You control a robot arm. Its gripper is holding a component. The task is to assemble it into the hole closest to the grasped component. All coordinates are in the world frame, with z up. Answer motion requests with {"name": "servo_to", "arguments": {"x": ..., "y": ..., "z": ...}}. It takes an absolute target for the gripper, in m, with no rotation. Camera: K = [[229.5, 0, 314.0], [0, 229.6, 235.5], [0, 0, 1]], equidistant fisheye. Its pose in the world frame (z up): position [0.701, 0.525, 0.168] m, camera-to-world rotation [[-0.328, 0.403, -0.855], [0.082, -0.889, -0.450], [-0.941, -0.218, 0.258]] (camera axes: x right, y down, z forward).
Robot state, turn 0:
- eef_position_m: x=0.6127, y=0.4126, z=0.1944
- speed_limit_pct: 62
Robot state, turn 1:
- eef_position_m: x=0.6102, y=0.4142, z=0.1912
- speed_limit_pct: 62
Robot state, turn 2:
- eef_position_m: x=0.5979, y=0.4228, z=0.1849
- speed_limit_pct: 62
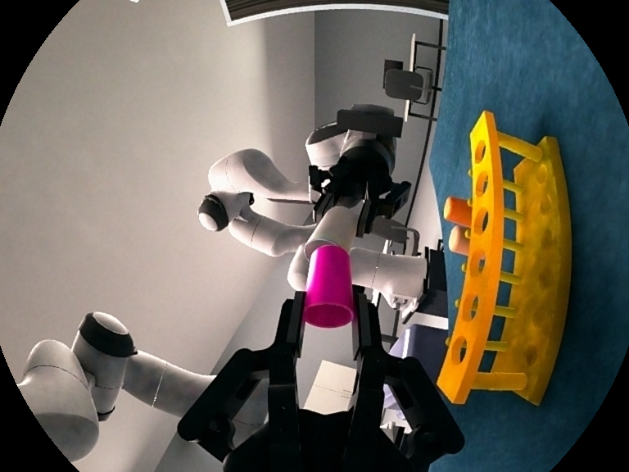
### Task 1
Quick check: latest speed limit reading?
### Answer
62%

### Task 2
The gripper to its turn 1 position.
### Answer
{"name": "servo_to", "arguments": {"x": 0.6102, "y": 0.4142, "z": 0.1912}}

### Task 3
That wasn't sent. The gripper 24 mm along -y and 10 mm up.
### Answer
{"name": "servo_to", "arguments": {"x": 0.5979, "y": 0.3988, "z": 0.1949}}
